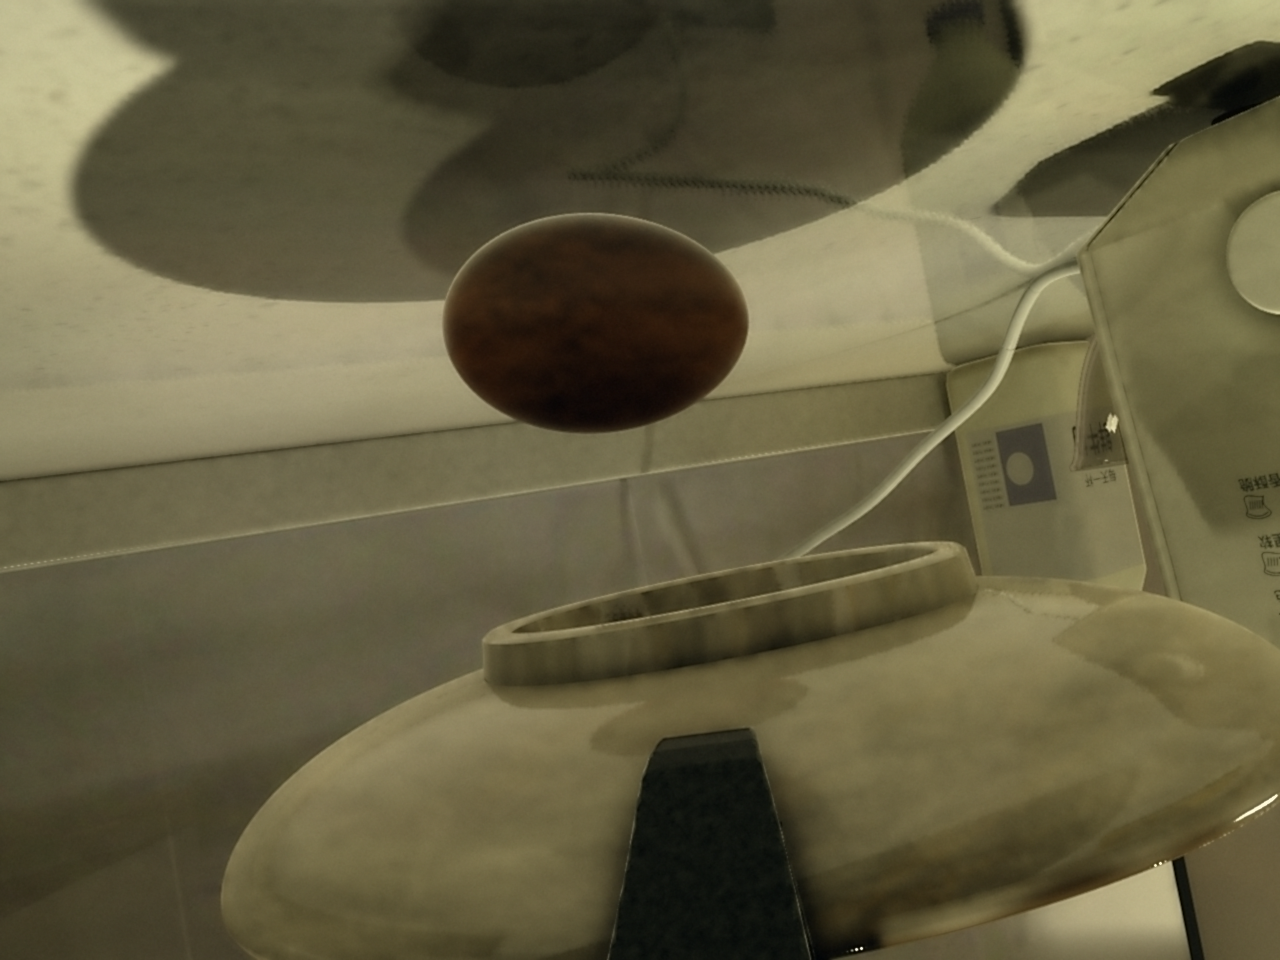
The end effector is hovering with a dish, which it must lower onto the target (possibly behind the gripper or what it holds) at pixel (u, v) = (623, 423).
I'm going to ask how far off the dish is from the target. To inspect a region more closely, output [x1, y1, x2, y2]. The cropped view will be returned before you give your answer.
[330, 30, 1040, 740]
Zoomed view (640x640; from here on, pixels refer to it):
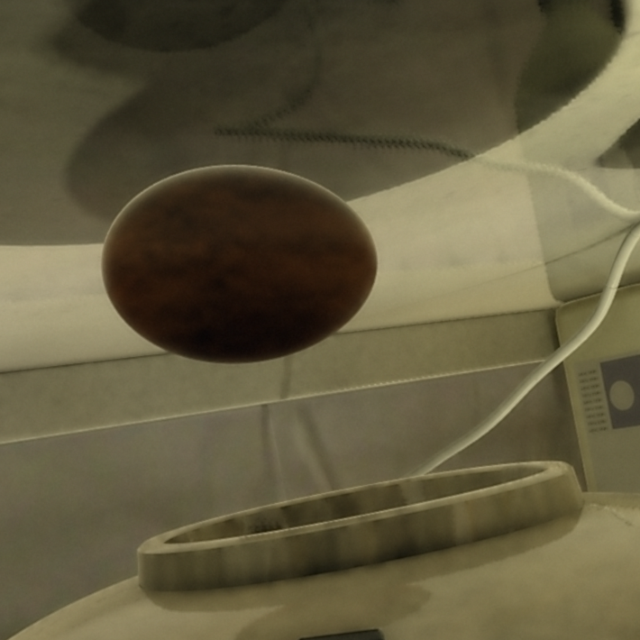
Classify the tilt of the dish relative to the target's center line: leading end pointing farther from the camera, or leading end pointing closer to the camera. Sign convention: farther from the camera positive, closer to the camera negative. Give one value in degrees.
-0.2
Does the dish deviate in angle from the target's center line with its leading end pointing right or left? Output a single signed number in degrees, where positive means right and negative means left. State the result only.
-0.9
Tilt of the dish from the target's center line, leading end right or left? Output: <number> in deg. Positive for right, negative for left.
-0.9
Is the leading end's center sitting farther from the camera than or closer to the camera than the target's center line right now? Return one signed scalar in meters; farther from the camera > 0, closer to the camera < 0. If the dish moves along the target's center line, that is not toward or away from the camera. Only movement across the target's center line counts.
-0.013
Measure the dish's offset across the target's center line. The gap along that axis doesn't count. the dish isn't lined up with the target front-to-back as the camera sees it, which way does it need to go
back, away from the camera
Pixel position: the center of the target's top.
[264, 354]
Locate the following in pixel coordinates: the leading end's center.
[353, 499]
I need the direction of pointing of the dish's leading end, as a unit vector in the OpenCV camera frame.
[-0.19, -0.98, 0.04]
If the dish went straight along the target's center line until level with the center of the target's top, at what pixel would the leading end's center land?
[323, 336]
